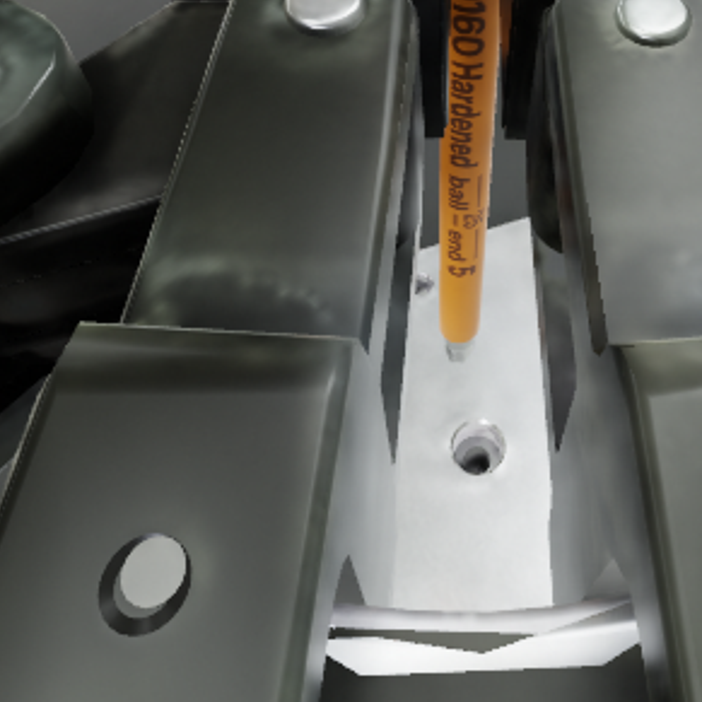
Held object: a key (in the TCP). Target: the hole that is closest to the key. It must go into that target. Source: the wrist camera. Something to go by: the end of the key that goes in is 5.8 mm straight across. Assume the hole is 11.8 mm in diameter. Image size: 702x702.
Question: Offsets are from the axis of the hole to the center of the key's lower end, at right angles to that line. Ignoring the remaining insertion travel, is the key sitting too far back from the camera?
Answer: No.
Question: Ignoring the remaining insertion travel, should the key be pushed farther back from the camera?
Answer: Yes.
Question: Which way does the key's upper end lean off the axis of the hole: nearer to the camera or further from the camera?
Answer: nearer
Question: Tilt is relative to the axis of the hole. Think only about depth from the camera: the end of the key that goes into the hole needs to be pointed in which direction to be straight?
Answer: Toward the camera
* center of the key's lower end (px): (458, 353)
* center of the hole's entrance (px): (478, 446)
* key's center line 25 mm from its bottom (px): (460, 285)
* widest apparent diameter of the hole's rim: 52 px
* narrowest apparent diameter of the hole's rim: 50 px
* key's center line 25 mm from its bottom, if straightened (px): (461, 274)
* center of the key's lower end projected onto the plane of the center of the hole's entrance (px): (454, 468)
